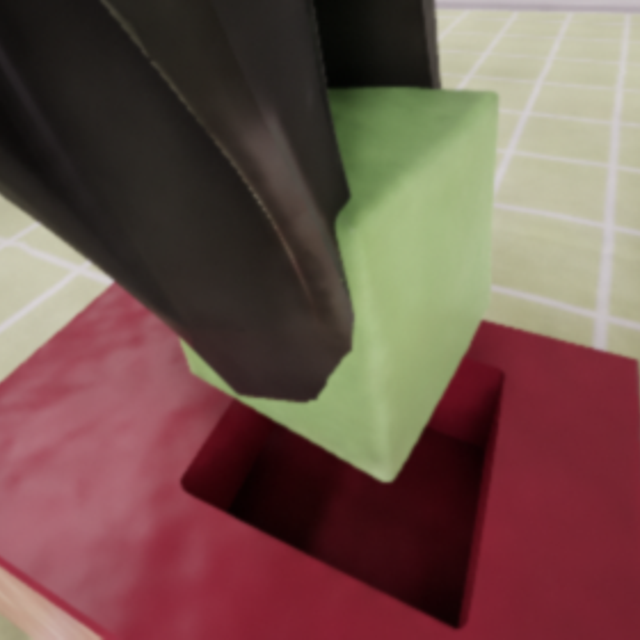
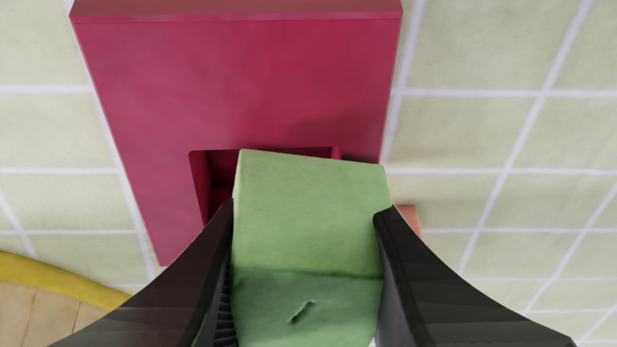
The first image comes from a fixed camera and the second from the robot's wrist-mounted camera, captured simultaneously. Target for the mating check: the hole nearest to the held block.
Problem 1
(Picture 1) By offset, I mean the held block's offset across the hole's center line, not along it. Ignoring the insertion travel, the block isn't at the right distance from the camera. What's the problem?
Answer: It's too far from the camera.
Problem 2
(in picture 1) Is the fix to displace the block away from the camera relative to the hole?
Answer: No
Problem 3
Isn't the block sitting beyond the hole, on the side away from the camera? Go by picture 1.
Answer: Yes
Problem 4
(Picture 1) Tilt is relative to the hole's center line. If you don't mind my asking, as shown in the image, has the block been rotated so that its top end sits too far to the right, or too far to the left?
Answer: Its top end sits 5° too far to the left.
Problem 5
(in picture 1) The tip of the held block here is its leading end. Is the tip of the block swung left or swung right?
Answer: It's swung right.
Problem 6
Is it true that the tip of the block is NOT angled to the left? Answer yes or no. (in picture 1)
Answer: yes
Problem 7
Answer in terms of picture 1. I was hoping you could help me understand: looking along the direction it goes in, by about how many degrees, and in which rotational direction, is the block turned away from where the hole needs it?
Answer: 11° clockwise
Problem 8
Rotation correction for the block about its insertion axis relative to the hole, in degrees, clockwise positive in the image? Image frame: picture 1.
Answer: -11
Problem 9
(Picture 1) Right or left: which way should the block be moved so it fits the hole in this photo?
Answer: right
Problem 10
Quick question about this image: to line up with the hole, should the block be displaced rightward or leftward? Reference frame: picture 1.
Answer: It should be displaced rightward.
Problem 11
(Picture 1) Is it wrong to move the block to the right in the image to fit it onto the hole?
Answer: No
